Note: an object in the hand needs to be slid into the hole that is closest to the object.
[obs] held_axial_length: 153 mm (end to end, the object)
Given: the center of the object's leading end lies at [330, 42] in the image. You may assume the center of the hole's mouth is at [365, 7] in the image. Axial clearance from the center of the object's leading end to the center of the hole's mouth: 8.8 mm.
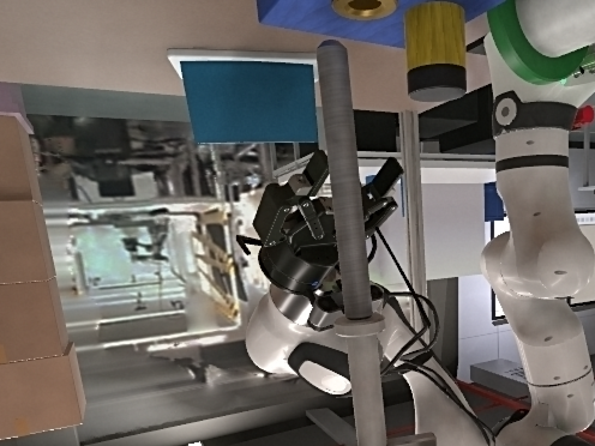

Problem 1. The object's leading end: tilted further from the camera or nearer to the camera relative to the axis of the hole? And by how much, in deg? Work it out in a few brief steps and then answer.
If it were straight, the object would be seen about 72° from end-on
It's seen about 74° from end-on
Its back end leans 74 - 72 = 2° further from the camera, so its leading end points nearer to the camera
So: Nearer, 2°
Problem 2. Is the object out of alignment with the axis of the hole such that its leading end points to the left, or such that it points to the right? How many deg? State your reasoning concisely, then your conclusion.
Leading end at [330, 42]
50 mm back along its center line: [351, 241]
If it were straight, that would be at [346, 241]
The difference has a component of 4.3 px to the right
At about 3.62 px/mm, that's 4.3 / 3.62 = 1.2 mm
Its back end leans asin(1.2 / 50) = 1° that way, so its leading end points to the left
So: Left, 1°
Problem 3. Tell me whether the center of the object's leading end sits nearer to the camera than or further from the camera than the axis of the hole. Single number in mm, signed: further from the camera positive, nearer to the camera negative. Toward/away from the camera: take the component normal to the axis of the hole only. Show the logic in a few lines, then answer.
Leading end at [330, 42], hole at [365, 7]
Gap along the axis ≈ 8.8 mm
Pushed straight in, it lands at [327, 4]
Its miss has a component of 4.1 px nearer to the camera
Scale that way ≈ 1.67 px/mm
Offset = 4.1 / 1.67 = 2.5 mm
So: -2.5
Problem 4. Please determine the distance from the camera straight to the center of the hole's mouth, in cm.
16.0 cm
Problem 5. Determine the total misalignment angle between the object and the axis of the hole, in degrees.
2°
